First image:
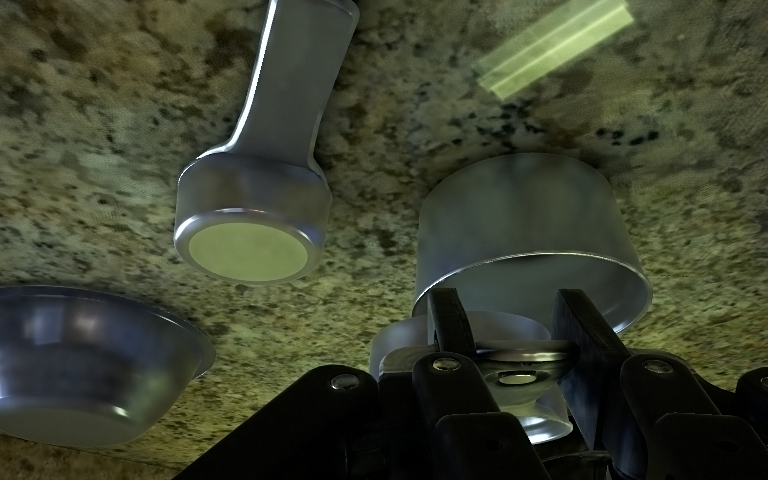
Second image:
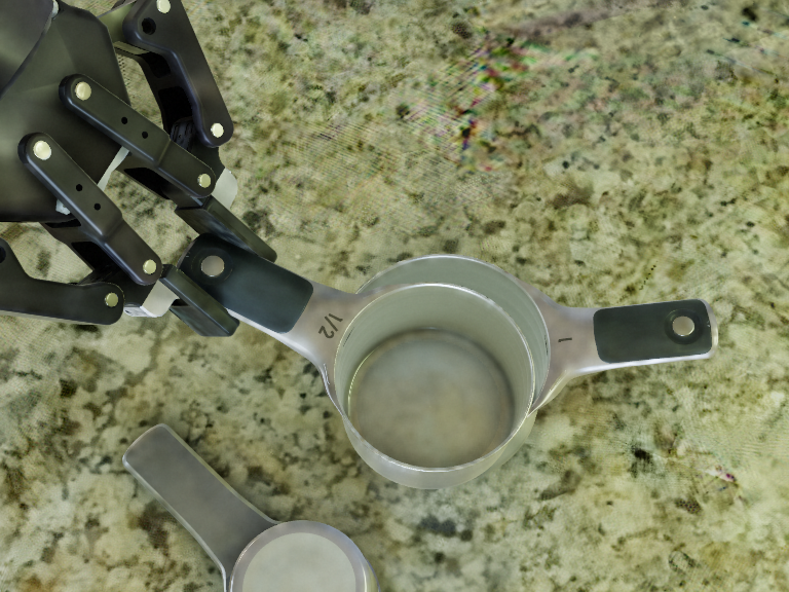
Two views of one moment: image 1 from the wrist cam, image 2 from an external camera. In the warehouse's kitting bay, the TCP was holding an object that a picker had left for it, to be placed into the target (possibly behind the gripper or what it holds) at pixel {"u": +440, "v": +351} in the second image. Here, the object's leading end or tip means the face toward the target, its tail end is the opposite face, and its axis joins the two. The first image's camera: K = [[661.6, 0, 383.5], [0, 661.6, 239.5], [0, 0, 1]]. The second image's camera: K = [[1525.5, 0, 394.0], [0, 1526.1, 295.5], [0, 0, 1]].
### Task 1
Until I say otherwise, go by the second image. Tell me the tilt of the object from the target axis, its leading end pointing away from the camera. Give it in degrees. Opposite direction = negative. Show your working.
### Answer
If it were straight, the object would be seen about 23° from end-on
It's seen about 20° from end-on
Its tail end leans 23 - 20 = 3° closer to the camera, so its leading end points farther from the camera
Final answer: 3
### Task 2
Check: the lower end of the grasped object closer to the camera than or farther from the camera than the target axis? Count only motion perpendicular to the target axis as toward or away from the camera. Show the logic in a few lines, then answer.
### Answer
The second image: leading end at (428, 407), target at (440, 351)
The first image: leading end at (459, 339), target at (528, 314)
Let g be the gap along the axis, d the offset away from the second image's camera, and s the offset to the right in the second image
s ≈ -7.0 mm
In the second image it looks -20.5 mm out along the axis: 0.42 g + 0.91 d + 0.01 s = -20.5
In the first image it looks 6.1 mm out along the axis: 0.9 g - 0.13 d + 0.41 s = 6.1
Solving: g = 6.3 mm, d = -25.4 mm
Final answer: closer
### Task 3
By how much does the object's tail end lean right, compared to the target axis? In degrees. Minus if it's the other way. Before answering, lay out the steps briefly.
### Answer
Leading end at (428, 407)
30 mm back along its center line: (433, 378)
If it were straight, that would be at (424, 374)
The difference has a component of 8.2 px right
At about 2.78 px/mm, that's 8.2 / 2.78 = 2.9 mm
Its tail end leans asin(2.9 / 30) = 6° that way, so its leading end points left
Final answer: 6
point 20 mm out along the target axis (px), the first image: (536, 365)
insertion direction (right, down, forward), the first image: [-0.01, -0.84, 0.54]
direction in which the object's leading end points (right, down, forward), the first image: [-0.01, -0.90, 0.44]
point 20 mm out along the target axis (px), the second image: (438, 329)
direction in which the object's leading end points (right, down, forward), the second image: [-0.03, 0.41, 0.91]
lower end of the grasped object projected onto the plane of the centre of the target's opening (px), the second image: (429, 413)
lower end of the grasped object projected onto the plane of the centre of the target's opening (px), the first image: (458, 323)
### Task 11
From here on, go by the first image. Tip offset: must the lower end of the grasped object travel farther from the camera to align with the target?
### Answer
no
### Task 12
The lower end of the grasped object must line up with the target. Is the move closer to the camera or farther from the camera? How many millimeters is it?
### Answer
closer, 2.4 mm
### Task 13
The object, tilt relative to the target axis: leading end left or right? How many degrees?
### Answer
right, 1°
